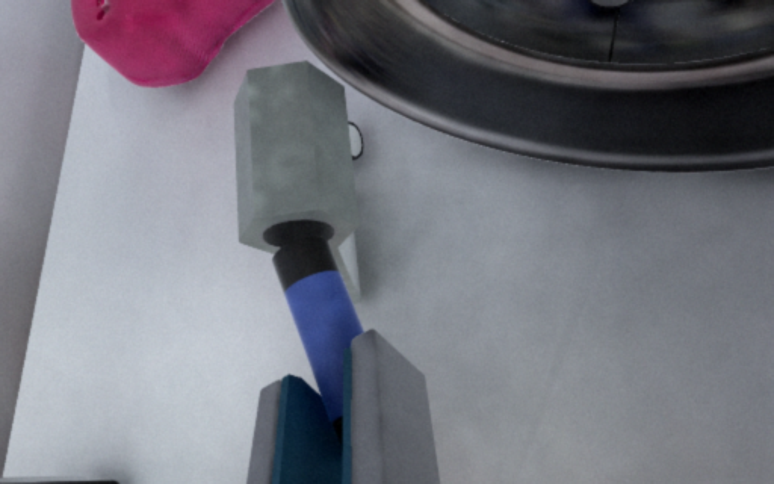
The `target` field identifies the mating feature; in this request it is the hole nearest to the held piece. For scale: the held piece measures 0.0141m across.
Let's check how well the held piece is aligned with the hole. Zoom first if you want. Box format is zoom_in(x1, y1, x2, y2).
zoom_in(180, 190, 410, 420)
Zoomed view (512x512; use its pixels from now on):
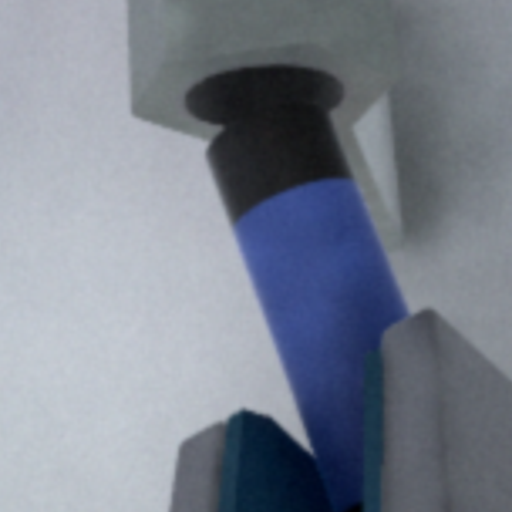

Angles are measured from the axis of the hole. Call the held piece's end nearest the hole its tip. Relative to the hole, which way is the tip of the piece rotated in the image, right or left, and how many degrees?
Left, 15.7 degrees

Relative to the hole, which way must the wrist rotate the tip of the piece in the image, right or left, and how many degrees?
Right, 15.7 degrees

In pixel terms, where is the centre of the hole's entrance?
(265, 98)

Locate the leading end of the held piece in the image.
(262, 121)

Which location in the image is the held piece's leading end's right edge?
(321, 101)

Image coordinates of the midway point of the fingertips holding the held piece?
(362, 432)

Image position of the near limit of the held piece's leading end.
(260, 96)

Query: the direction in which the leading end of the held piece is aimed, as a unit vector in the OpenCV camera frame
[-0.38, -0.86, 0.33]

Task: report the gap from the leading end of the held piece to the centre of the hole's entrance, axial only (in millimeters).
4 mm

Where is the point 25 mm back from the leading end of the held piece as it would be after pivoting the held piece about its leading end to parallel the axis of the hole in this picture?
(278, 349)

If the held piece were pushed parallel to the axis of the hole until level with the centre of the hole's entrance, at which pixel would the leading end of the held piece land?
(259, 88)

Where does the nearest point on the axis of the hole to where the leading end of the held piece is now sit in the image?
(267, 130)

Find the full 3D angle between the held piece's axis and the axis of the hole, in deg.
15.7 degrees
